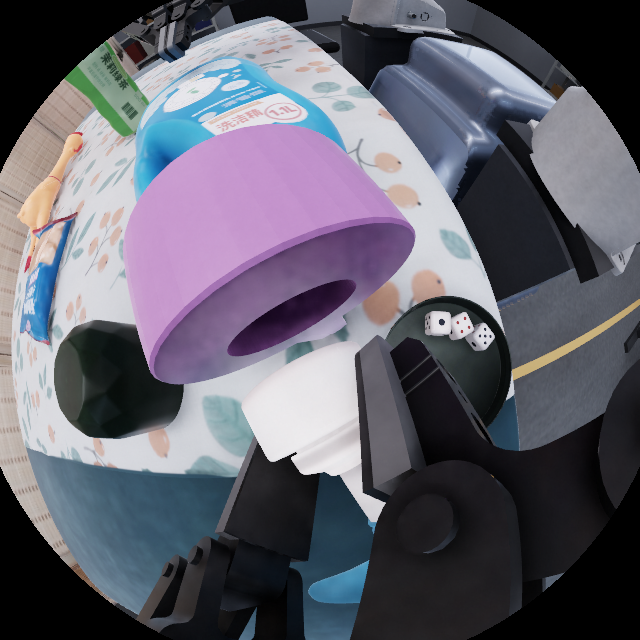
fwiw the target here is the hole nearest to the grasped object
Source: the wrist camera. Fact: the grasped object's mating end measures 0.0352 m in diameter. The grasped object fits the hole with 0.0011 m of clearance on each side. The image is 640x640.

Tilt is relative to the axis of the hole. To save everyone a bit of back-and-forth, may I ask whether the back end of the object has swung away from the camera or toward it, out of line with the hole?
Toward
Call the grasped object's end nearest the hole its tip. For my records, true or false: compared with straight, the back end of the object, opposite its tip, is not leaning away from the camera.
True
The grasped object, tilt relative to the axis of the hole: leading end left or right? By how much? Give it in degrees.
left, 1°
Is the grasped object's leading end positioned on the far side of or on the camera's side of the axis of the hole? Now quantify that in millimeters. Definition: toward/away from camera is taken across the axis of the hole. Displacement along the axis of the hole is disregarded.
far side, 4 mm
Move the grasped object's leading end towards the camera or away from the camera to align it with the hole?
towards
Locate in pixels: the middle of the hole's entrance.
[294, 322]
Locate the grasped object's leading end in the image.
[302, 380]
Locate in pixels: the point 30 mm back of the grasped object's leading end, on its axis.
[362, 477]
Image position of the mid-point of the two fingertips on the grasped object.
[334, 426]
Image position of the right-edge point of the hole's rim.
[355, 289]
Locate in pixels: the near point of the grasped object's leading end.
[287, 362]
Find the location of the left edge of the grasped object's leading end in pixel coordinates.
[246, 411]
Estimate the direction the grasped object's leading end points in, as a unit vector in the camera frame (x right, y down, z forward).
[-0.50, -0.75, 0.42]
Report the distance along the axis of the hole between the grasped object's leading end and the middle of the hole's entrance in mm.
14 mm
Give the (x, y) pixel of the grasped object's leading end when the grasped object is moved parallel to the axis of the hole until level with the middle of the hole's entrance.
[277, 334]
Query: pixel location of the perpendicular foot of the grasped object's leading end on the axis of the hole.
[321, 370]
